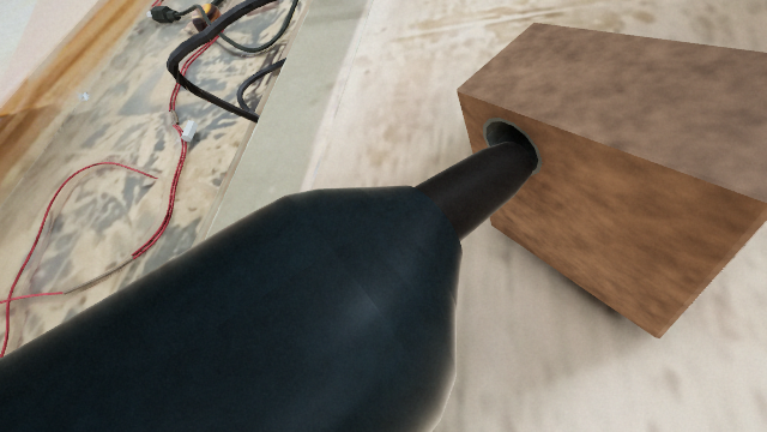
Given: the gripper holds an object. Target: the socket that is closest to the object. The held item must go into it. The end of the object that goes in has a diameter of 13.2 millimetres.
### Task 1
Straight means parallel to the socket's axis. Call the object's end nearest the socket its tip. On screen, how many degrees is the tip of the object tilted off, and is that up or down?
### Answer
6.9°, down
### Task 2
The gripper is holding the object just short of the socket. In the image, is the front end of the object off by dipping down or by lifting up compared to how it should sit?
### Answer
down
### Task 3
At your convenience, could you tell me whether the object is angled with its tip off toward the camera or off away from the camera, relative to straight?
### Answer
Away
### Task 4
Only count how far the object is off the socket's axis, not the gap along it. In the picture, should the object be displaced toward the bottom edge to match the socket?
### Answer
No
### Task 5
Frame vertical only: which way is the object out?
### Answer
Toward the bottom
